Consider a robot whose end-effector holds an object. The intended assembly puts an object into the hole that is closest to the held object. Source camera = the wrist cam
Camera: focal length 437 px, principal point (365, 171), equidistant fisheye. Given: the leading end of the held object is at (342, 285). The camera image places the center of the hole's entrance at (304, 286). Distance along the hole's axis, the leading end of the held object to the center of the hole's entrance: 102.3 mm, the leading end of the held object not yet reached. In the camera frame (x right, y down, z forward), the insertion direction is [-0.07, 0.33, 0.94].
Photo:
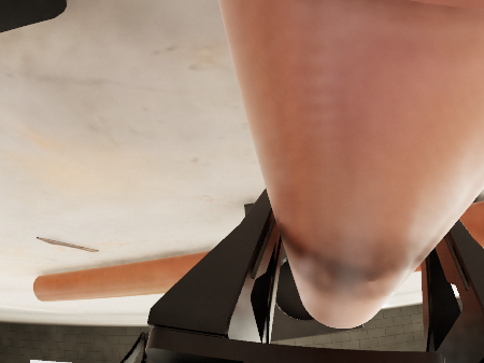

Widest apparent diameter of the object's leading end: 88 px
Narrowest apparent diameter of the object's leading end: 84 px
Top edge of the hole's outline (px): (305, 252)
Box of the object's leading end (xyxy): [298, 243, 385, 328]
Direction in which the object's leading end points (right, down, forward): [-0.09, 0.43, 0.90]
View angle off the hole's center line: 5.8°
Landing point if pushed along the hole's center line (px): (339, 294)
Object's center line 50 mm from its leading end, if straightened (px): (344, 277)
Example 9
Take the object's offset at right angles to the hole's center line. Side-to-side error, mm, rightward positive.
31.4 mm
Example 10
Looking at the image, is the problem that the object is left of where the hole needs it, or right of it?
It's right of it.
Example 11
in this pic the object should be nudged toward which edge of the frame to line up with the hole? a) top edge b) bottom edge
a
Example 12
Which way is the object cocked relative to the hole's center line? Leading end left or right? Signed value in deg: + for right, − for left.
-0.9
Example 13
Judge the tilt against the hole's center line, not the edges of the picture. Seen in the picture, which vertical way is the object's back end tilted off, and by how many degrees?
Up, 6.2°
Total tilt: 6.2°
